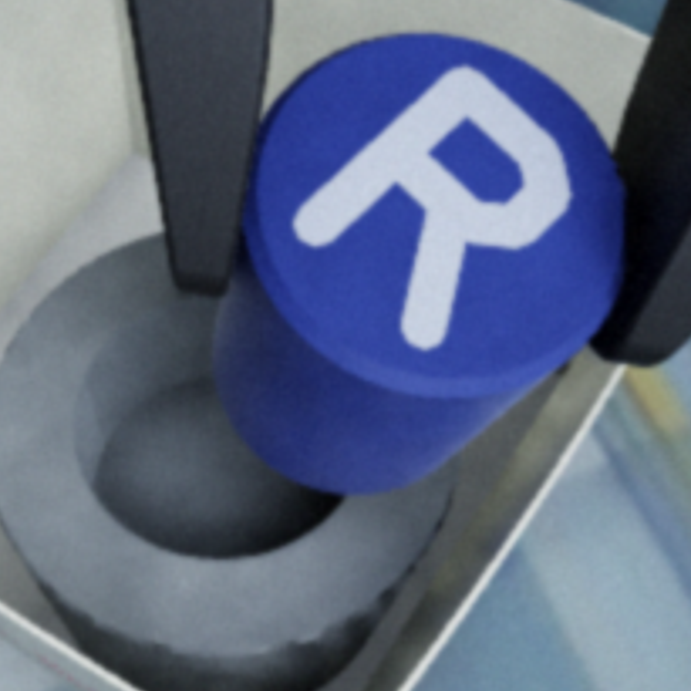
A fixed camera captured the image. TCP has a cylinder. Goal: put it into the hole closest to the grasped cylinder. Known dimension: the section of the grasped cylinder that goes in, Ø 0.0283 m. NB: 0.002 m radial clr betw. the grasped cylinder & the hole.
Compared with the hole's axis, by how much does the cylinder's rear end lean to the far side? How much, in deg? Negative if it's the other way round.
-8.0

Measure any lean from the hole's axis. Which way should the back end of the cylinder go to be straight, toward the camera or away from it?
Away from the camera, by 8.0°.

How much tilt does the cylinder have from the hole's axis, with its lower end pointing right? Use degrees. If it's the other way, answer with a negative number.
-6.6

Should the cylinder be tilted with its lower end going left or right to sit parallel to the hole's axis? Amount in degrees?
right, 6.6°

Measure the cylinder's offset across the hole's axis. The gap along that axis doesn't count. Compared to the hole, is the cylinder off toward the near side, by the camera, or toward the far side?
Toward the far side, 4.9 mm.
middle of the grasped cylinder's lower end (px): (346, 365)
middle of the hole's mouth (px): (218, 420)
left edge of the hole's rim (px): (74, 405)
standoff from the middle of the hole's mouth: 5.6 mm
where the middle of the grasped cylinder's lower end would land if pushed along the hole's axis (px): (339, 393)
